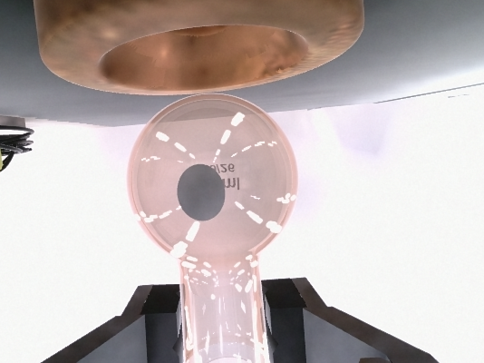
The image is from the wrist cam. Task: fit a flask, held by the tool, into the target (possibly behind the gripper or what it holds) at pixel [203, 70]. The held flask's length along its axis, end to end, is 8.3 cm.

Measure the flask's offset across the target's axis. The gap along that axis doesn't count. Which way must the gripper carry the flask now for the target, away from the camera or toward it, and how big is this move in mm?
Toward the camera, 7.7 mm.
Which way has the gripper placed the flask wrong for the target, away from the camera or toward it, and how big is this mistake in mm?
Away from the camera, 7.7 mm.
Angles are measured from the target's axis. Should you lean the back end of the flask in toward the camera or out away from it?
away
